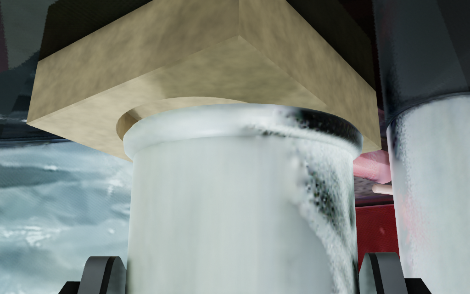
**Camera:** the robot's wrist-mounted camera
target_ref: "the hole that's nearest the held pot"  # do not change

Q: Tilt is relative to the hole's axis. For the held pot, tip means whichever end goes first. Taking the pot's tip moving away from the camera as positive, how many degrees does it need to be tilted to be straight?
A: 8°

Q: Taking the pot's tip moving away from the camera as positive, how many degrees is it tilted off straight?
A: -8°

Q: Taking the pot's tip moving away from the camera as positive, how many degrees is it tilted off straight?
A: -8°

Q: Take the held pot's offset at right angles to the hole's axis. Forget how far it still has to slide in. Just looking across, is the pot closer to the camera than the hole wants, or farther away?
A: closer

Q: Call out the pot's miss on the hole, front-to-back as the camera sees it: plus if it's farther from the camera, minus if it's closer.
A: -44.1 mm

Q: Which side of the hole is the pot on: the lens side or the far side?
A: the lens side

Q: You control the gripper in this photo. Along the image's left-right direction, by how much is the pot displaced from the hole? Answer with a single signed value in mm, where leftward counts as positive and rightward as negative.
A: -12.2 mm

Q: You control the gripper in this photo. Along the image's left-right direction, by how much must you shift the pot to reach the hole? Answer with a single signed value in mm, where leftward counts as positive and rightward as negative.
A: +12.2 mm

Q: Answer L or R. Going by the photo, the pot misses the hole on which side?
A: R
